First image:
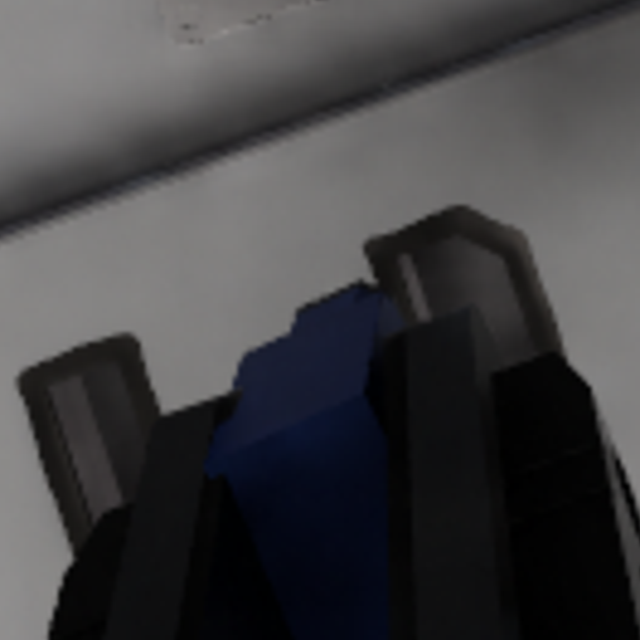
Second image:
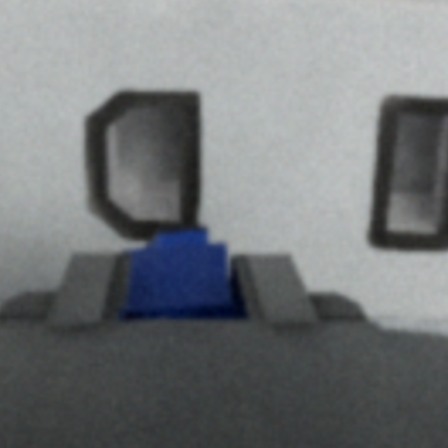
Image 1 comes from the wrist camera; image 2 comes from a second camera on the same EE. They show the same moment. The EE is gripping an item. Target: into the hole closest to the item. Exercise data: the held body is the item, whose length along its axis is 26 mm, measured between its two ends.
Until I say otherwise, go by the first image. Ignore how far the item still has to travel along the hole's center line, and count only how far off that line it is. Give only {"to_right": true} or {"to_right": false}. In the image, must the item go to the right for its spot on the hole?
{"to_right": true}
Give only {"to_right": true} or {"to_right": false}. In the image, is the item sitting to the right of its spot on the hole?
{"to_right": false}
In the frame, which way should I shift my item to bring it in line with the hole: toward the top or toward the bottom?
bottom
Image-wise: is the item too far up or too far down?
Too far up
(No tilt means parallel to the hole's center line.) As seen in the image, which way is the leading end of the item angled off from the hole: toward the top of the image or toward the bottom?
top
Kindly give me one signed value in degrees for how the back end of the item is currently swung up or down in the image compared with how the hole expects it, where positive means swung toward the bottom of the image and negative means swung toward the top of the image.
+12°
